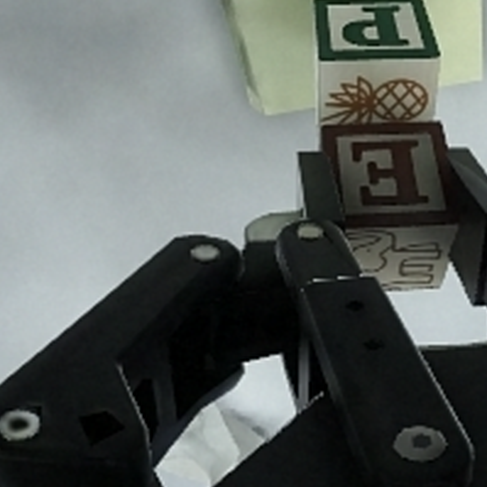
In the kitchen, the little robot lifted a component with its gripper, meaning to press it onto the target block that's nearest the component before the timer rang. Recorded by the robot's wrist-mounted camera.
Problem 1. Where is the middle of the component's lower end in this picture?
[376, 160]

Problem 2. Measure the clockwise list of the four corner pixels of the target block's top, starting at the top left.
[317, 58], [442, 54], [431, 150], [317, 153]

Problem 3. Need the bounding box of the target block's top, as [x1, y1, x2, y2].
[317, 54, 442, 153]

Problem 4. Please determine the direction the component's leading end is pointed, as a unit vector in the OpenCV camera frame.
[0.01, -0.72, 0.70]

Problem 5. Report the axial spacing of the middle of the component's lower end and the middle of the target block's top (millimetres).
5.3

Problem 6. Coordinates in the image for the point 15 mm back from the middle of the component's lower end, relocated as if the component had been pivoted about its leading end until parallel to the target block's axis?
[382, 203]

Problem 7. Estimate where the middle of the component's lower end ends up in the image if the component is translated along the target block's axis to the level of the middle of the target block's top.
[374, 147]

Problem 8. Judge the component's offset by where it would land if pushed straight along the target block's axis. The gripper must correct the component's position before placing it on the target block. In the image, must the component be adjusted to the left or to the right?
To the right

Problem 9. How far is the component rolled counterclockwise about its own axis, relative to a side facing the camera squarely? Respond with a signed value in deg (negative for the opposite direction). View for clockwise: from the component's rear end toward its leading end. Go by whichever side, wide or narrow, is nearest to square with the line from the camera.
-11

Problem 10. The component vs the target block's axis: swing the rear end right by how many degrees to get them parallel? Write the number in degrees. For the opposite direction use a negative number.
0

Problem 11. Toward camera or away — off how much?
13.0 mm away from the camera.

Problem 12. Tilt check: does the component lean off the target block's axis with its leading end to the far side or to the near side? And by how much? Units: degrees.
9 degrees to the near side

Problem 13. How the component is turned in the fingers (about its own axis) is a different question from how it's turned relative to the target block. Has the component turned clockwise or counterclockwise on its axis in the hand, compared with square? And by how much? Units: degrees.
1 degree counterclockwise
